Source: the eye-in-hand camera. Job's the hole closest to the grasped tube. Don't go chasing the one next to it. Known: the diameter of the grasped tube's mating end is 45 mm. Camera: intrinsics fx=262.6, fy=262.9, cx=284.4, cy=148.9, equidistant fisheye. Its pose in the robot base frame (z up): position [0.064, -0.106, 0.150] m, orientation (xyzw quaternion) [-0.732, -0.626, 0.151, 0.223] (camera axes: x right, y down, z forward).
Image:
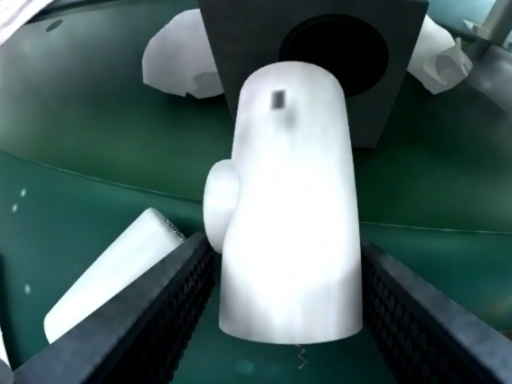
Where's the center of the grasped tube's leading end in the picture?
(291, 95)
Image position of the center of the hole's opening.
(334, 61)
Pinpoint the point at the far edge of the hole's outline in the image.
(330, 94)
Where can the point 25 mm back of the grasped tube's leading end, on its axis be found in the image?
(291, 144)
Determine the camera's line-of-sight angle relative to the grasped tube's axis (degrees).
49.7 deg
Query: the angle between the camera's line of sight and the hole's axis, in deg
39.3 deg
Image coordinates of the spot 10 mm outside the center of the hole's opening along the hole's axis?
(334, 75)
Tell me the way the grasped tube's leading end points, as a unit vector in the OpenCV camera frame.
[0.01, -0.88, 0.48]
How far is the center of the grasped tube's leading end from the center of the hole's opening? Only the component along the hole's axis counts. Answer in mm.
20.2 mm
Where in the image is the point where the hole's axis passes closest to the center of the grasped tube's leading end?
(335, 91)
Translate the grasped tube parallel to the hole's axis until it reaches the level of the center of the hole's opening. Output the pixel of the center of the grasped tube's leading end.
(294, 65)
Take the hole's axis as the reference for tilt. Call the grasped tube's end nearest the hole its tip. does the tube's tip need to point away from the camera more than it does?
yes
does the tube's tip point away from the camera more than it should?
no
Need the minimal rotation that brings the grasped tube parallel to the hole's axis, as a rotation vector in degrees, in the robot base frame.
[-1, -3, -5]
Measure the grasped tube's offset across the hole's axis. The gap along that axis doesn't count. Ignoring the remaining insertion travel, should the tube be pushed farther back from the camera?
No.
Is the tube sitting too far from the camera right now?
Yes
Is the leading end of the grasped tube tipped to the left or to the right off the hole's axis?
left
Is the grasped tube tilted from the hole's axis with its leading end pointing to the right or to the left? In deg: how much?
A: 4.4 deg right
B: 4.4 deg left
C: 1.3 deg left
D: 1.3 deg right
B
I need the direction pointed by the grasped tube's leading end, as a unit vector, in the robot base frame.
[-0.98, 0.18, 0.05]
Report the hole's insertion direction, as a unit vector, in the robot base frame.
[-0.96, 0.26, 0.00]
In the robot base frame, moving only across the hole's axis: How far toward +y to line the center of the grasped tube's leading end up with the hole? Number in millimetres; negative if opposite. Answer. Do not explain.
+17.7
